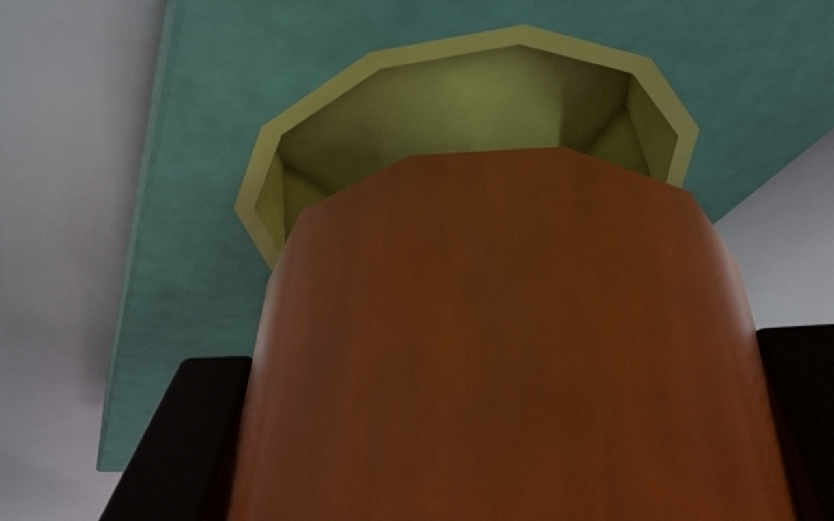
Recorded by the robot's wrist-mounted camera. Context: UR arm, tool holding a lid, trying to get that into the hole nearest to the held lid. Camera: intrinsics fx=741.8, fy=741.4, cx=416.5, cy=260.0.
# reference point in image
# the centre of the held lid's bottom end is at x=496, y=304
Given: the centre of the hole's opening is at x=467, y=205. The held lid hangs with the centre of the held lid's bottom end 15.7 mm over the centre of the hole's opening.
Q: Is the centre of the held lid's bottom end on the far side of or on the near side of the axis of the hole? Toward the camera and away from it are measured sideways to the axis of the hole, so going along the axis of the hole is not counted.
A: near side

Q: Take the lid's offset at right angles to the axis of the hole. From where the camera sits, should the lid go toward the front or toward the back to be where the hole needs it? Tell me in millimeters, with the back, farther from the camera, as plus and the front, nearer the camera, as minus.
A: +5.2 mm

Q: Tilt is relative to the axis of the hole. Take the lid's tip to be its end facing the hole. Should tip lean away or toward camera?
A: toward

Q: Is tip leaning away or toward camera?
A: away

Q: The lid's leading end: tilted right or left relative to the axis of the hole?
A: right

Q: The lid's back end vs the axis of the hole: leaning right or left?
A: left

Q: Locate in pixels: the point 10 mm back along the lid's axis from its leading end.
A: x=498, y=399

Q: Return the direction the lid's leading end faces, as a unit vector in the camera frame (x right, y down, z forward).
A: [0.04, -0.80, 0.60]

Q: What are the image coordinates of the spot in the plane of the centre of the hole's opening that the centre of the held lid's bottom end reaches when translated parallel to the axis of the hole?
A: x=471, y=175
